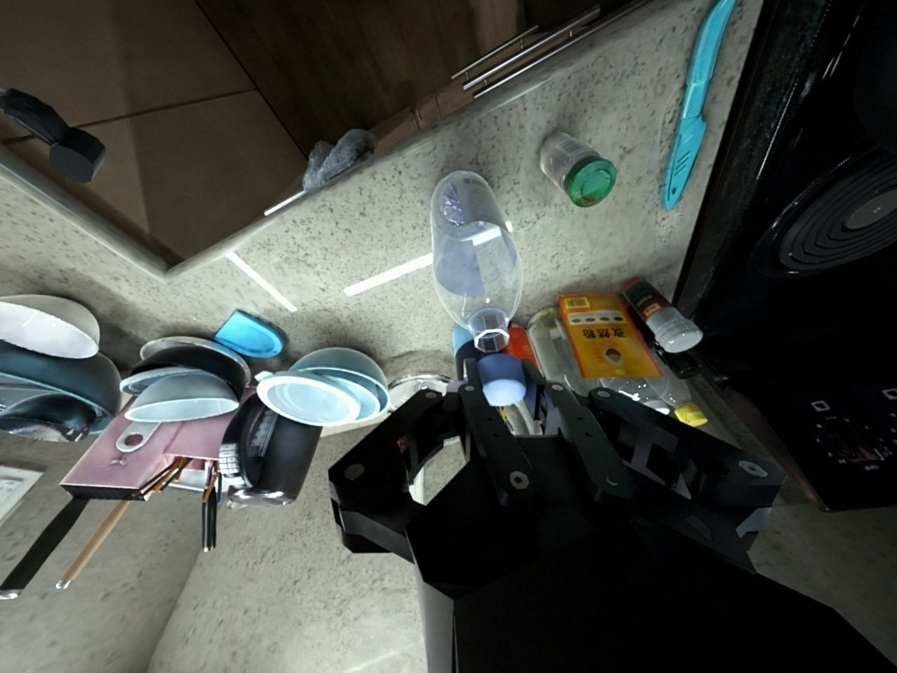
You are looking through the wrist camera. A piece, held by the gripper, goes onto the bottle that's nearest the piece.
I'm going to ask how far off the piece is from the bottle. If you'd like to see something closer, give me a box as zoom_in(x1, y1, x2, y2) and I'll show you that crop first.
zoom_in(430, 300, 550, 420)
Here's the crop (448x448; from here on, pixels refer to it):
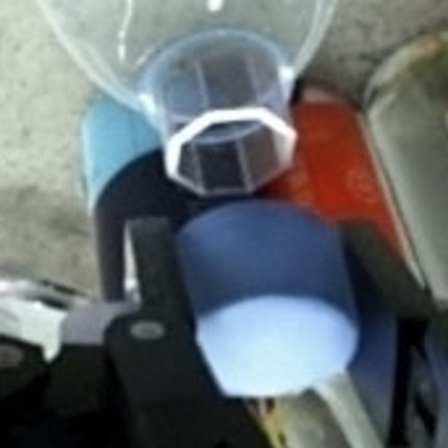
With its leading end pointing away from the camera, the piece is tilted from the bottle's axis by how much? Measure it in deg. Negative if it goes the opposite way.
4
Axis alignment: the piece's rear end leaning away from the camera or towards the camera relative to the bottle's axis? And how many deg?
towards, 4°
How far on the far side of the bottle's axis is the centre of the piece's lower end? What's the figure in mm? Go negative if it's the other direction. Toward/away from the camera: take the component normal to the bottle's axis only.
1.6
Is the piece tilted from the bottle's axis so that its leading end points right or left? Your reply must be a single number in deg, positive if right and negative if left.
2
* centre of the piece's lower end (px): (251, 258)
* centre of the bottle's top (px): (230, 154)
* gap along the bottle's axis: 22.3 mm
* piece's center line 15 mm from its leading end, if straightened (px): (268, 334)
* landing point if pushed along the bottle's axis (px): (229, 160)
